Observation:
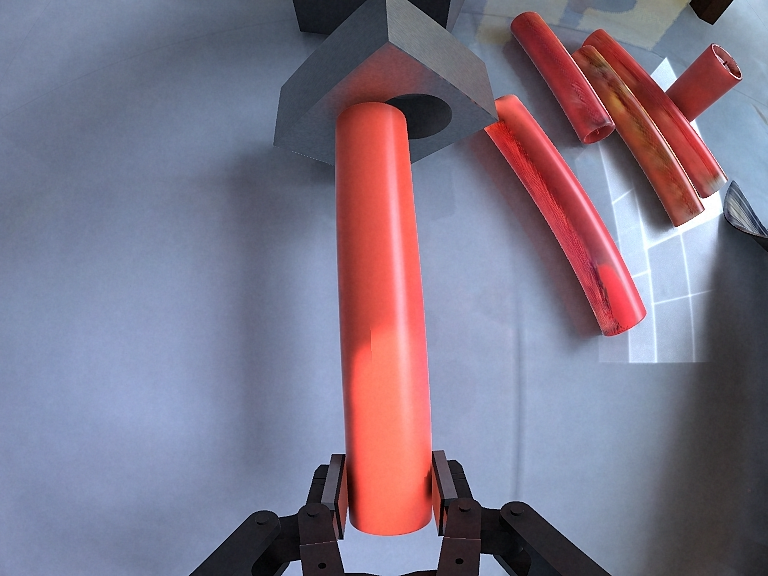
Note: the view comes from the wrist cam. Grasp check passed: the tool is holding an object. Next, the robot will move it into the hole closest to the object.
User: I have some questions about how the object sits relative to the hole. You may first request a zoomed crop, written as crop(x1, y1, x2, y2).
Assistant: crop(160, 0, 560, 400)
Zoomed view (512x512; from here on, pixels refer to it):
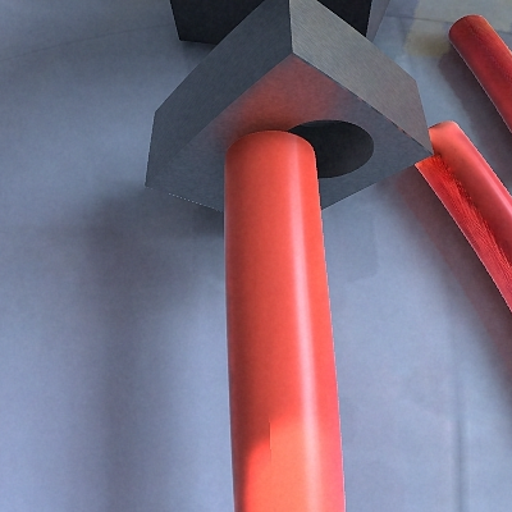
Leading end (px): (270, 157)
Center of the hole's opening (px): (324, 151)
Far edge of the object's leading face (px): (273, 181)
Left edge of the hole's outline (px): (273, 153)
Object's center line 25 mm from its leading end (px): (271, 206)
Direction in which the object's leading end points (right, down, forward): [-0.04, -0.98, 0.19]
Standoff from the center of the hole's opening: 3 mm
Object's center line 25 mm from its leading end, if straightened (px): (271, 206)
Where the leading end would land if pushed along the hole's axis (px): (269, 151)

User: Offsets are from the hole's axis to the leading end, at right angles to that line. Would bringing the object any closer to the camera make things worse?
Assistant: Yes

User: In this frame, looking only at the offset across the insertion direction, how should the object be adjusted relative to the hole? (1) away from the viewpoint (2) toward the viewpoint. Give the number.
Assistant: 1

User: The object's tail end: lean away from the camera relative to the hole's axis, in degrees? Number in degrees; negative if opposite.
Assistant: 0
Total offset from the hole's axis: 23 mm
